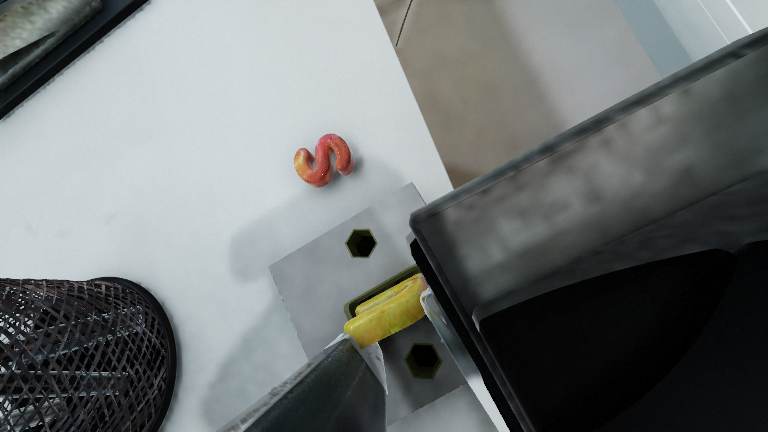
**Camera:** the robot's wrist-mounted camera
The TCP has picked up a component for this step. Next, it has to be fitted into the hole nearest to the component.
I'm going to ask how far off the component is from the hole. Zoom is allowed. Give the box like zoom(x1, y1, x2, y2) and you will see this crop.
zoom(300, 200, 450, 350)
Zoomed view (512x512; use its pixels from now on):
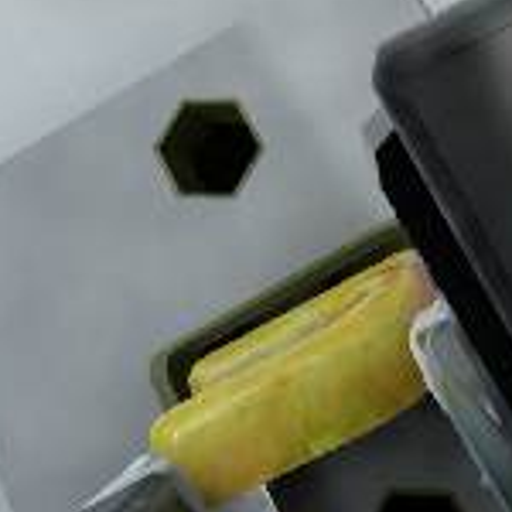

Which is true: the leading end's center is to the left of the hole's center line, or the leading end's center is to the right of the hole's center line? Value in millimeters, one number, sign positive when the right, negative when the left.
2

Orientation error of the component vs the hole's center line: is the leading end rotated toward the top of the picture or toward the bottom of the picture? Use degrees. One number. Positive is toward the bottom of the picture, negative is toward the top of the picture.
-13

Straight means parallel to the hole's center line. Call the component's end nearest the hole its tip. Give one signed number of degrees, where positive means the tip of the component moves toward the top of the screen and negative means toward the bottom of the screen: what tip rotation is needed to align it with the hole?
-13

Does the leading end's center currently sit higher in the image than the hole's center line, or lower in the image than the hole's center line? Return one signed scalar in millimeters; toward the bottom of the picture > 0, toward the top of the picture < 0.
0

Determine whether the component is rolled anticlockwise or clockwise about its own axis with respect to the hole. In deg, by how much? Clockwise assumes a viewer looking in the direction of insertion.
1° clockwise

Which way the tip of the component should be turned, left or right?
It should be turned to the right.

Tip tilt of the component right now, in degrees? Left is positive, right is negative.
+2°
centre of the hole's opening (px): (308, 337)
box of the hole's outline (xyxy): [158, 216, 464, 460]
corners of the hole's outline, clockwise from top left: (158, 359), (408, 216), (464, 314), (207, 460)
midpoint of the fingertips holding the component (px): (353, 410)
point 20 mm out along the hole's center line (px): (265, 347)

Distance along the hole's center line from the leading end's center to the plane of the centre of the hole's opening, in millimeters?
Hard to tell when looking along the axis: roughly 0 to 8 mm. A look from the side would settle it.
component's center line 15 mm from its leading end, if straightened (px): (294, 341)
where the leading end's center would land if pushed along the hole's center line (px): (325, 334)
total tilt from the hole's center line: 13°
